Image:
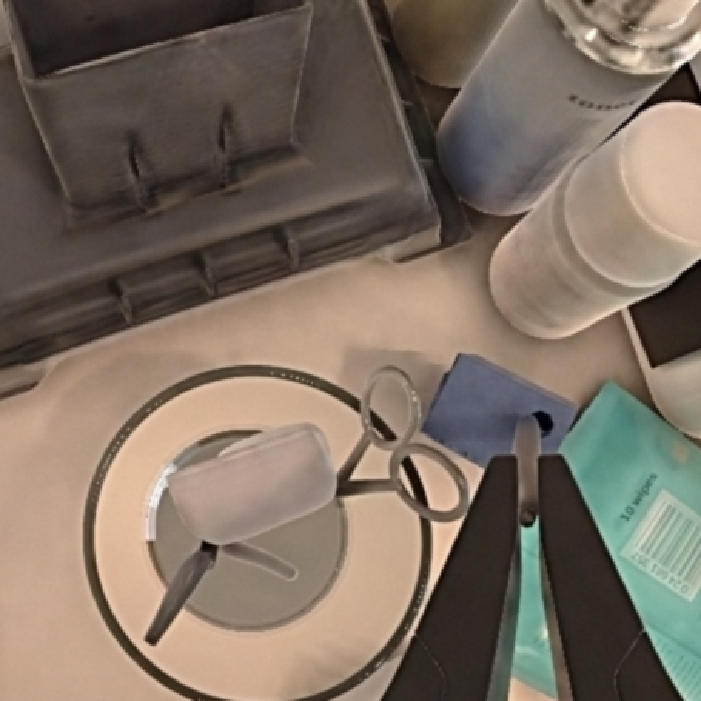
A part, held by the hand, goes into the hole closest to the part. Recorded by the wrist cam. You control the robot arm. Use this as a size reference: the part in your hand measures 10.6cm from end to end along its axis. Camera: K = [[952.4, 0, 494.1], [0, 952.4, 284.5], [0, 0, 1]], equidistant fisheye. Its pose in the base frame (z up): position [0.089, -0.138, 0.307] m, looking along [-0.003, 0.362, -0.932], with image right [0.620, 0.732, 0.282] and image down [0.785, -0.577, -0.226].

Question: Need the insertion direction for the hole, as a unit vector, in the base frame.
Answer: [0.13, 0.39, -0.91]
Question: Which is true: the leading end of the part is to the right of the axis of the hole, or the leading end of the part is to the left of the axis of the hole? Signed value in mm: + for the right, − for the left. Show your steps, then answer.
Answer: Leading end at (528, 424), hole at (540, 424)
Gap along the axis ≈ 2.0 mm
Pushed straight in, it lands at (528, 424)
Its miss has a component of 11.6 px to the left
Scale that way ≈ 3.93 px/mm
Offset = 11.6 / 3.93 = 3.0 mm
Final answer: -3.0
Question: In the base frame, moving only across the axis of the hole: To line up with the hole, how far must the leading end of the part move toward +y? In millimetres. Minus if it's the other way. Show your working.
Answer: Move to the right ≈ 2.9 mm, along [0.61, 0.69, 0.38]
Move toward the bottom of the picture ≈ 0.1 mm, along [0.78, -0.61, -0.15]
y: 2.9 × 0.69 + 0.1 × -0.61 = 1.9 mm
Final answer: 1.9
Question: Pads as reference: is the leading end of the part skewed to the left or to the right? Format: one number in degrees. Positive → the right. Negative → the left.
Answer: 0
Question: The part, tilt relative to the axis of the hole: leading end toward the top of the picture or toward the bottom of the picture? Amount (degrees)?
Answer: Up, 4°
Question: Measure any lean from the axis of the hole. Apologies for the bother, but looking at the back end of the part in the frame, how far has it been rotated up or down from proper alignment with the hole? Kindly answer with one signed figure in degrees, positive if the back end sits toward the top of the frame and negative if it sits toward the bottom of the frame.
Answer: -4°
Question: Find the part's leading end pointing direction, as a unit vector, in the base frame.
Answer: [0.03, 0.38, -0.92]
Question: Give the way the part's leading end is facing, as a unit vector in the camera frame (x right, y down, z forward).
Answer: [0.03, 0.01, 1.00]
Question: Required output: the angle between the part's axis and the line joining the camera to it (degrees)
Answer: 8°
